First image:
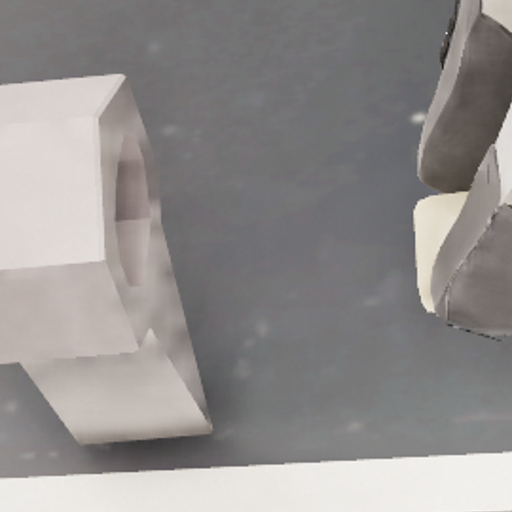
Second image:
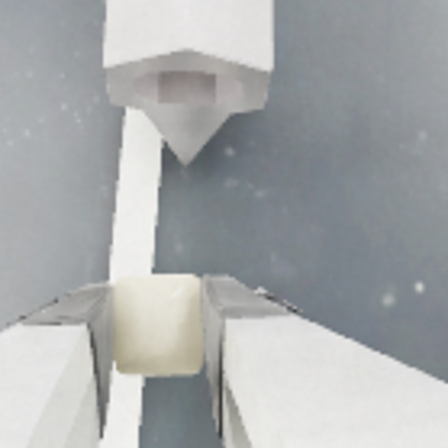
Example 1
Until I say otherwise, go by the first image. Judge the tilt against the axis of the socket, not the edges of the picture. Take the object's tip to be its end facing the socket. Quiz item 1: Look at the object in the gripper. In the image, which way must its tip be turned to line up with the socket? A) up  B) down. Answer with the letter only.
A
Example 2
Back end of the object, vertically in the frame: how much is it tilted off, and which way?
3°, up
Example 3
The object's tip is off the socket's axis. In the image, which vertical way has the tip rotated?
Down
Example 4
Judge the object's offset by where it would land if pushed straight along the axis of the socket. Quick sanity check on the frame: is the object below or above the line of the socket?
Below
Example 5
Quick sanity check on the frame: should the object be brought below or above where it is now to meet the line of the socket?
Above
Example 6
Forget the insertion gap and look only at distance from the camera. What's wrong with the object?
Too far from the camera.
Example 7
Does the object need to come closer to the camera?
Yes.
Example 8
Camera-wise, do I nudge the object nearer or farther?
nearer
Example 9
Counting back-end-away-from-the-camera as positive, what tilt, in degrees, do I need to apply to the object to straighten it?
-3 degrees
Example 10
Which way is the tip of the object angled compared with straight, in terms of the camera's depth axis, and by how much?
Toward the camera, 3°
